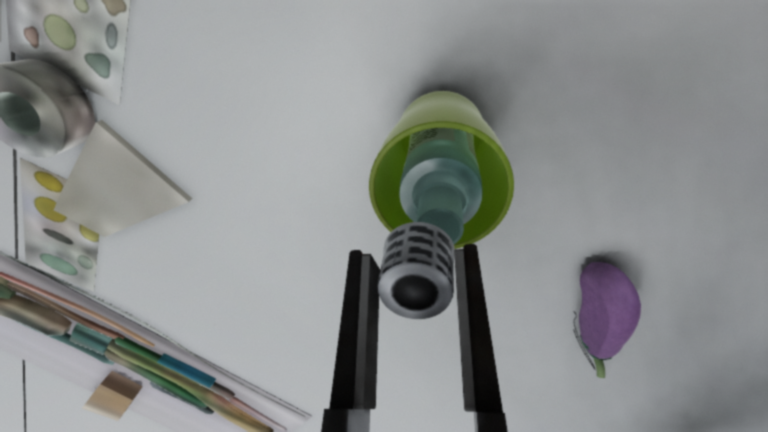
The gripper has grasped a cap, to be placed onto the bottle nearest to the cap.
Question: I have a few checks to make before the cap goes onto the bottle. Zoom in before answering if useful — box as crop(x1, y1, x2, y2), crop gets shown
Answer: crop(320, 160, 490, 330)
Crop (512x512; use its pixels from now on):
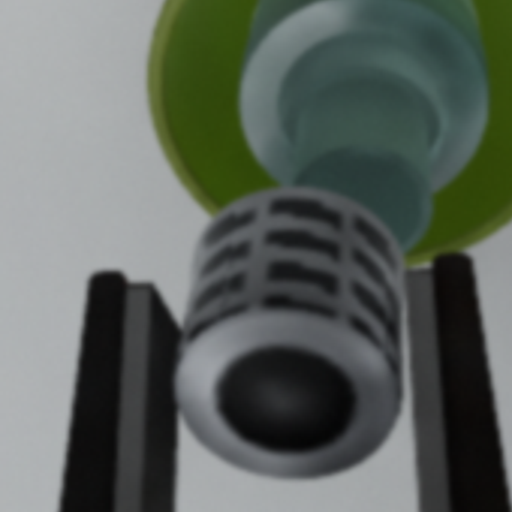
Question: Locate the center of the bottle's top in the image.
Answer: [360, 207]
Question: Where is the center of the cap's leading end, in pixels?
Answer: [297, 277]
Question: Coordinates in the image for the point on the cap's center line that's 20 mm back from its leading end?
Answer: [287, 381]
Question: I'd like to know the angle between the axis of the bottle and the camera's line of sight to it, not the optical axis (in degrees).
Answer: 32.7 degrees
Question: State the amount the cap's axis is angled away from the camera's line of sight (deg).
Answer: 35.9 degrees
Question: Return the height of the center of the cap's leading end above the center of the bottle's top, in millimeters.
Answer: 17.4 mm
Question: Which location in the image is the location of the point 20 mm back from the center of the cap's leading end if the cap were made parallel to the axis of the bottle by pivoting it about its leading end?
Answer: [288, 382]
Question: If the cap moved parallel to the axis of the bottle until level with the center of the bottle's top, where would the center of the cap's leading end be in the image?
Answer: [303, 204]
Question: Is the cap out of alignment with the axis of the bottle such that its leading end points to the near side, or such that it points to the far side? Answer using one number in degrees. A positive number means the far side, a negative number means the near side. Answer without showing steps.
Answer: +0.4
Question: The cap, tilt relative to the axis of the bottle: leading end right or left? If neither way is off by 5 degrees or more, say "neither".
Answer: neither
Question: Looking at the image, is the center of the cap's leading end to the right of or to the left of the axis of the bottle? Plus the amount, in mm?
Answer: left, 7.9 mm
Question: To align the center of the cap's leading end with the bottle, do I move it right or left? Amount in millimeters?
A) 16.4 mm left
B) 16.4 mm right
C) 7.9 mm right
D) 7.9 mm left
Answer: C
